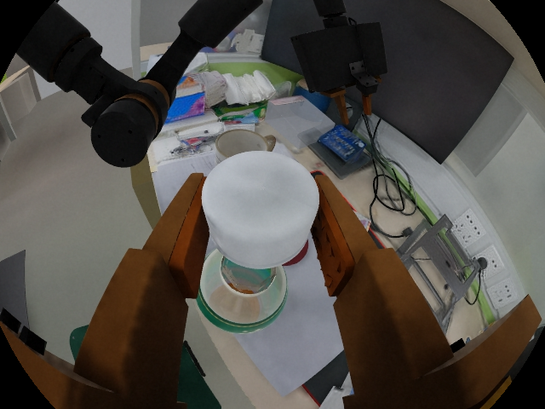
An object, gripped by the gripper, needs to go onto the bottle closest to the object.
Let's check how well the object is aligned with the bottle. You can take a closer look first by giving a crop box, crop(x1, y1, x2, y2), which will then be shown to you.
crop(160, 150, 330, 320)
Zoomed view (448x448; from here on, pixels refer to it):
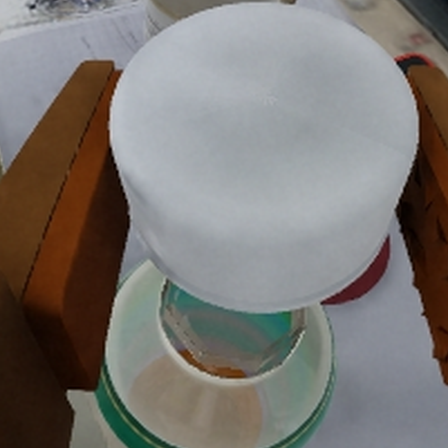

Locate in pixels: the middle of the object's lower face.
(261, 188)

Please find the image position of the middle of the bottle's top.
(239, 290)

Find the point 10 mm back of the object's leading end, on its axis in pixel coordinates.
(263, 135)

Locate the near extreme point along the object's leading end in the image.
(218, 308)

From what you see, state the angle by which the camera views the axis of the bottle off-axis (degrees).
22

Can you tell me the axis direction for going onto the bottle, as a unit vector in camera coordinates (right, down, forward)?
[-0.22, 0.58, 0.78]

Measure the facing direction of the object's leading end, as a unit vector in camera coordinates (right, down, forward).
[-0.07, 0.59, 0.80]

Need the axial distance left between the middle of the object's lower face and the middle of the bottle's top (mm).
31.6

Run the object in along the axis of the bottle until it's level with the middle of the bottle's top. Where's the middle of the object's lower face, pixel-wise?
(229, 286)

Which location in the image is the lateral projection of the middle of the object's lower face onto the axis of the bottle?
(275, 193)

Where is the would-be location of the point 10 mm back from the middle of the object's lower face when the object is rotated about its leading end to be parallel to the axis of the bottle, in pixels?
(278, 136)

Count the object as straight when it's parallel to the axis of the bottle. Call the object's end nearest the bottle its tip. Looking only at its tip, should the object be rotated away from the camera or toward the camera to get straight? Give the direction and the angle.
Toward the camera, 2°

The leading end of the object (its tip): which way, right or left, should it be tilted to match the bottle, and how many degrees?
Left, 8°

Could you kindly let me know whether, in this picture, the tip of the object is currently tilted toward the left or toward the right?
The tip is tilted toward the right.

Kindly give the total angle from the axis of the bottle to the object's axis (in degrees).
9
